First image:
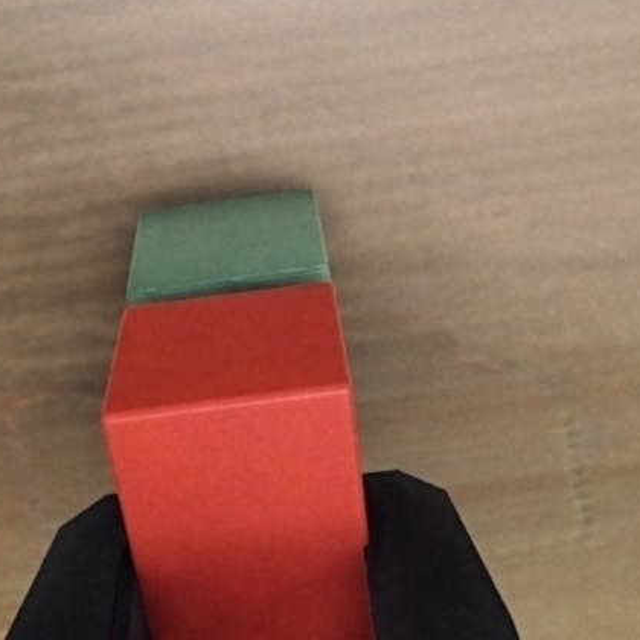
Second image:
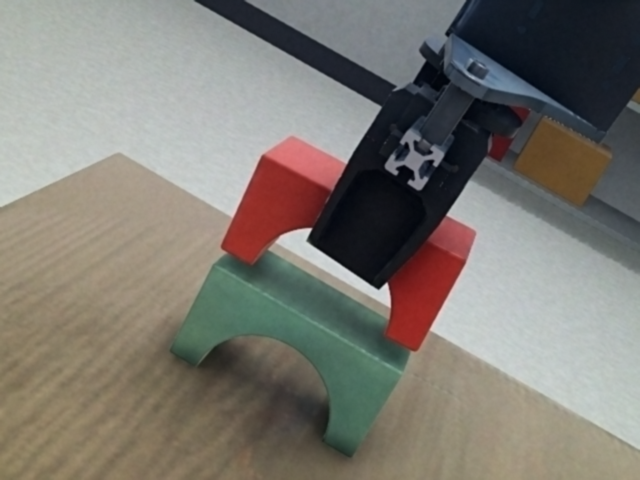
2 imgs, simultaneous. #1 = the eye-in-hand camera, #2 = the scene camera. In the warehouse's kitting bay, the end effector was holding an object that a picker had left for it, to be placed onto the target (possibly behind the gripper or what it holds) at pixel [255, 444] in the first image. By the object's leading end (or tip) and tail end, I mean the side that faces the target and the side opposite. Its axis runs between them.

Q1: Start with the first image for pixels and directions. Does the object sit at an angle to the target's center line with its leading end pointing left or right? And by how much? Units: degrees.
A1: right, 1°
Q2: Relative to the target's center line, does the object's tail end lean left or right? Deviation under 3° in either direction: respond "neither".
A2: neither
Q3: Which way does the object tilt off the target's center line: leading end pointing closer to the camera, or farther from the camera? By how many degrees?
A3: farther, 2°
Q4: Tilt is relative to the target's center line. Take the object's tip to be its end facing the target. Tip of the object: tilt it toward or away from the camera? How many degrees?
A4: Toward, 2°
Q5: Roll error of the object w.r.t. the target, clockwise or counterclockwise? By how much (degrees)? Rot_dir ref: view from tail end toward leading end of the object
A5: 0°
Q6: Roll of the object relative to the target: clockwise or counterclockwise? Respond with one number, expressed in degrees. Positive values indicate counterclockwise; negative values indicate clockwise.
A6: 0
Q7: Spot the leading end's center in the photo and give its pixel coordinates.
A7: [255, 466]
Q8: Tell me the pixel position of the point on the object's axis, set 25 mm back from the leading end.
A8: [258, 575]
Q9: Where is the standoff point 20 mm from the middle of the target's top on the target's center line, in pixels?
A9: [259, 528]
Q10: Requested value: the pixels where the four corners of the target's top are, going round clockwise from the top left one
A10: [122, 292], [331, 263], [368, 574], [190, 599]
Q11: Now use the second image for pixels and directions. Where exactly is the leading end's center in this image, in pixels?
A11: [328, 284]
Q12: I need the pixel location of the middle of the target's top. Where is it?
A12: [319, 300]
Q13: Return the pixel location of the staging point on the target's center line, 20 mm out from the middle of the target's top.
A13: [352, 242]
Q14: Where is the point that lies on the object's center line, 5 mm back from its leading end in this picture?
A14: [336, 269]
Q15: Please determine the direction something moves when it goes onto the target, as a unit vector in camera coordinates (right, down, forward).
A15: [-0.45, 0.83, 0.33]
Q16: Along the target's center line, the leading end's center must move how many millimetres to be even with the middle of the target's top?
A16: 5.7 mm
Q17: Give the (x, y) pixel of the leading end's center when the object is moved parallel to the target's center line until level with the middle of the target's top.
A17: [319, 300]
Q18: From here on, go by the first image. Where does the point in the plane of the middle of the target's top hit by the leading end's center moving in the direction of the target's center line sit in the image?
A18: [254, 444]
